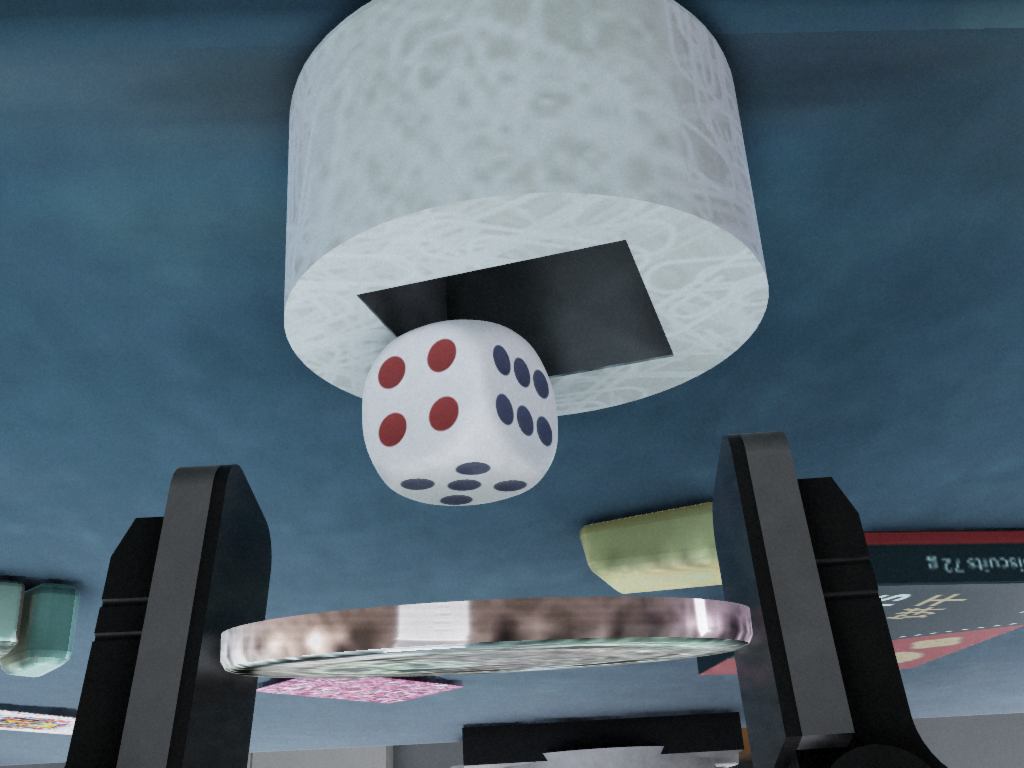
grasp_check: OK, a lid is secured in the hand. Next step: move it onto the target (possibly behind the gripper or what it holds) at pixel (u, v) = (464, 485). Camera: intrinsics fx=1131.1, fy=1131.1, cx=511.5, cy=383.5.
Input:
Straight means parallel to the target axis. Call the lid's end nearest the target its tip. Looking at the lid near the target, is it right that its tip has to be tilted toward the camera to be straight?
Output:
No

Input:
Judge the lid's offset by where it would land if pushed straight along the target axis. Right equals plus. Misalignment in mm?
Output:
2.0 mm

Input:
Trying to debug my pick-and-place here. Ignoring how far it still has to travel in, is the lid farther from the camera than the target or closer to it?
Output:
Farther
